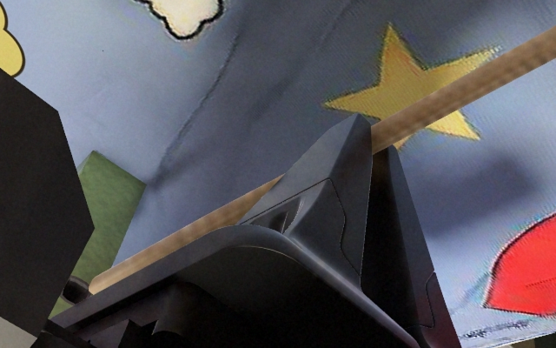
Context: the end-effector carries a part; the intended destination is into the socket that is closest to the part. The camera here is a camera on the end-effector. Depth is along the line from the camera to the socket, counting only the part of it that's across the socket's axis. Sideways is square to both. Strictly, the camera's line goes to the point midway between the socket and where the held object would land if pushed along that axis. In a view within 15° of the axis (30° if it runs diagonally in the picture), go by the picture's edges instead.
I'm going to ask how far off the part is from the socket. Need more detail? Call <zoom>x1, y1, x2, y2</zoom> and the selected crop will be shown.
<zoom>40, 248, 140, 348</zoom>
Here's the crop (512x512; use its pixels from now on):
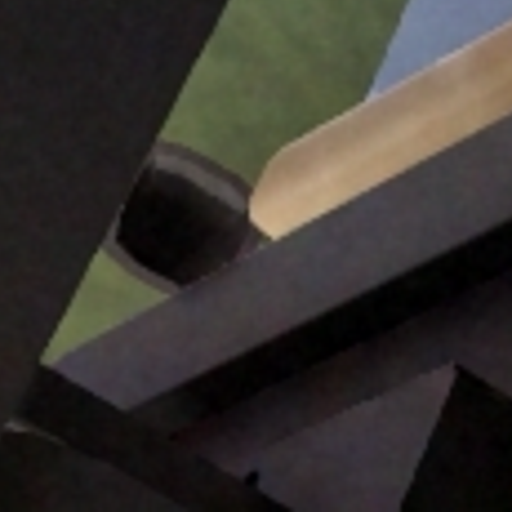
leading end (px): (290, 206)
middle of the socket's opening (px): (184, 223)
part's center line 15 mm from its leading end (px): (404, 145)
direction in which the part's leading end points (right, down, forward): [-0.67, 0.38, 0.64]
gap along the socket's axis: 10 mm
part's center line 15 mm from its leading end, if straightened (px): (396, 123)
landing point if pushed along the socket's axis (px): (225, 257)
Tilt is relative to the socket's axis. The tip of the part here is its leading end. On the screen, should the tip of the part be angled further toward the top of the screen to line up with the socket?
No
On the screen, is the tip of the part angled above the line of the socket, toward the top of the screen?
Yes
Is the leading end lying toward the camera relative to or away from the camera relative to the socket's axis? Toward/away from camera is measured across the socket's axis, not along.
away
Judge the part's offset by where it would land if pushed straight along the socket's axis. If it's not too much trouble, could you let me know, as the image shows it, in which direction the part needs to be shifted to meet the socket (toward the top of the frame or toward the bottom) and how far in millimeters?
Toward the top of the frame, 4 mm
